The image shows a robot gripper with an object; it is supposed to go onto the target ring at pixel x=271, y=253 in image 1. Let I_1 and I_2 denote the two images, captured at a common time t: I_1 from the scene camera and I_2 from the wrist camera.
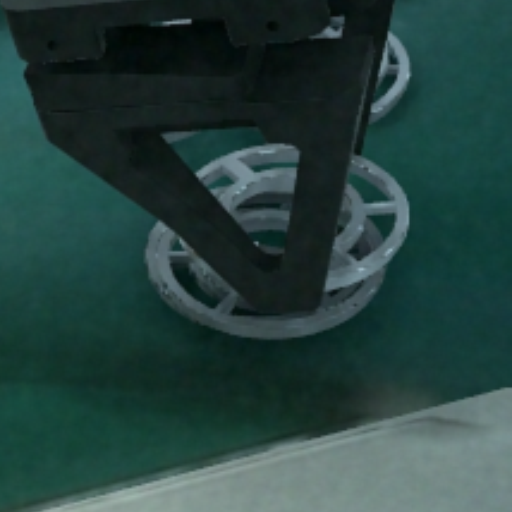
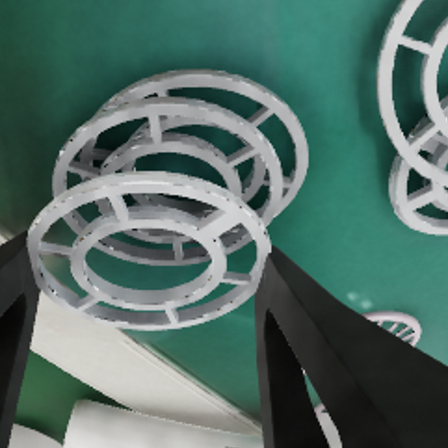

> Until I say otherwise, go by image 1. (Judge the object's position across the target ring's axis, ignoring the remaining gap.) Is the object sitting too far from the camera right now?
No
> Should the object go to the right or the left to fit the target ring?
It should go to the left.
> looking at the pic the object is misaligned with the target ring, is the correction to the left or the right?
to the left
